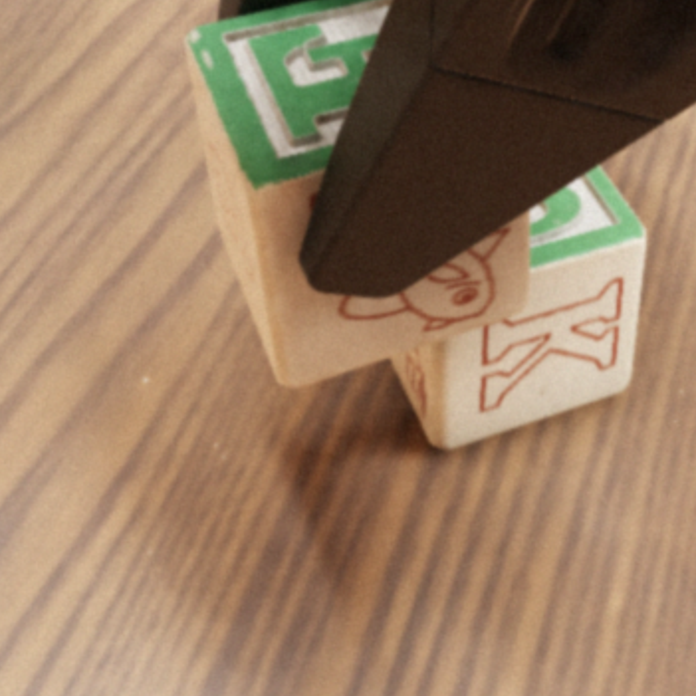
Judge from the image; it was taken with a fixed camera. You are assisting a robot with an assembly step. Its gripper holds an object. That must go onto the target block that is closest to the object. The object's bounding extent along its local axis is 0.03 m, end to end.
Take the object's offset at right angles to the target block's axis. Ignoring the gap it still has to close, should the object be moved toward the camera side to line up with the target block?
No
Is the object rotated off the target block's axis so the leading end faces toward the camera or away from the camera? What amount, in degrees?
Away, 1°
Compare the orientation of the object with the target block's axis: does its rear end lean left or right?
Left
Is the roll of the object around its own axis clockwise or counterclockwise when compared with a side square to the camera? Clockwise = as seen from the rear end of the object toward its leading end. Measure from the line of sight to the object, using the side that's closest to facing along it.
Counterclockwise
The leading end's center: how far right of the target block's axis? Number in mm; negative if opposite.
-16.4
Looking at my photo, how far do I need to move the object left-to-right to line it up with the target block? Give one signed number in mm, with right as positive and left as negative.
+16.4 mm
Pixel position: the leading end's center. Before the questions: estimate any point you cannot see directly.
(371, 267)
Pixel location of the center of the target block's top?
(502, 191)
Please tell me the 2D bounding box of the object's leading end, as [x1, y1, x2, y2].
[216, 160, 534, 396]
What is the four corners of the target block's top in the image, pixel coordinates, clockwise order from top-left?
(356, 151), (558, 104), (654, 234), (435, 297)
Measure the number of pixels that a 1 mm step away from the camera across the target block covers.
4.9
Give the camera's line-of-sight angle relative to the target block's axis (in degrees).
50°
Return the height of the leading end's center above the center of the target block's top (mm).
2.3 mm
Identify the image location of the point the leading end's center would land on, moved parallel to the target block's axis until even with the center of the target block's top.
(371, 280)
